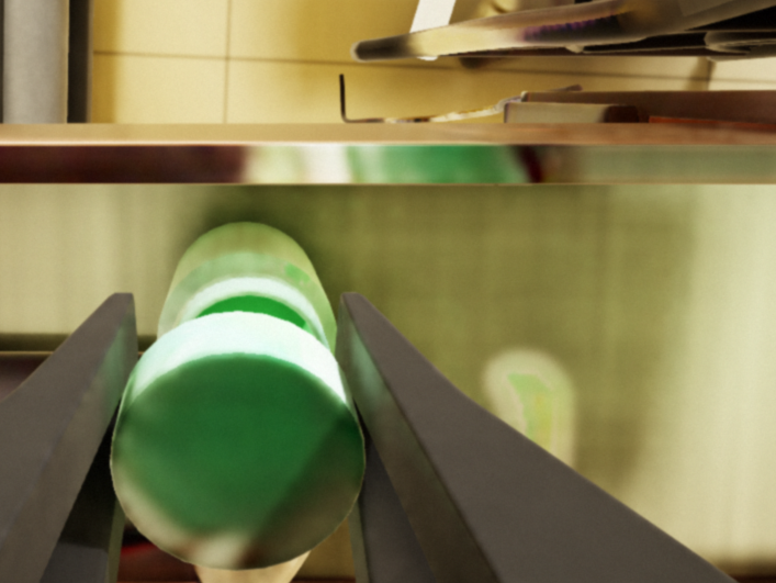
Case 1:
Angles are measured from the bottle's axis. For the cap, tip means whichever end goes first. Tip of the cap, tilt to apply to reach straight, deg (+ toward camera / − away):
-10°
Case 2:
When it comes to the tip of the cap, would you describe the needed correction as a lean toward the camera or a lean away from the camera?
Away
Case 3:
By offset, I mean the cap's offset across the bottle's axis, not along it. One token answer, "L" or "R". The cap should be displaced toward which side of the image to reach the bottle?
R
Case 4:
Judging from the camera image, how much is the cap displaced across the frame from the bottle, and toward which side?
1.8 mm toward the left
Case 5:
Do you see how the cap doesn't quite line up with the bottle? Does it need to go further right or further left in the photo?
It needs to go further right.
